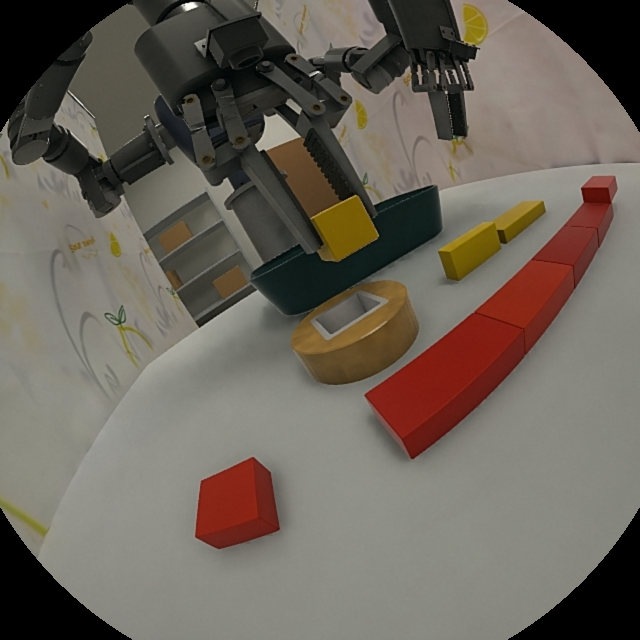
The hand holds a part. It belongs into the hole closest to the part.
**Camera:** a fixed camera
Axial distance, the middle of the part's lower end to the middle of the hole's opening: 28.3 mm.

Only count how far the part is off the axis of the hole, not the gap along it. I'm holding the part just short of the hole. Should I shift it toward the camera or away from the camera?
I should shift it toward the camera.
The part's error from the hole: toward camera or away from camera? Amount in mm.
Away from camera, 13.9 mm.
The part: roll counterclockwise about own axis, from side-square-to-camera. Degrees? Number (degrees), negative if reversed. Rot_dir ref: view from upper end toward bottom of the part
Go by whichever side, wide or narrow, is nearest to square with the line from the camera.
19
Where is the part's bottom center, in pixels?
[349, 249]
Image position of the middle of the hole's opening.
[345, 311]
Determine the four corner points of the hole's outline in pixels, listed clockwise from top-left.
[315, 319], [357, 293], [381, 302], [330, 335]
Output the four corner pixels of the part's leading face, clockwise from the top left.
[322, 261], [359, 239], [380, 237], [337, 262]
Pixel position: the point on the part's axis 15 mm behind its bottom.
[337, 227]
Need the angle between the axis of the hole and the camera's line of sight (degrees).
69
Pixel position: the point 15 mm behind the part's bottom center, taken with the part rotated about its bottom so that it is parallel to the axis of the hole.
[338, 227]
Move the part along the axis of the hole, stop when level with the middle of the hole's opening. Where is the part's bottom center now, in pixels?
[369, 290]
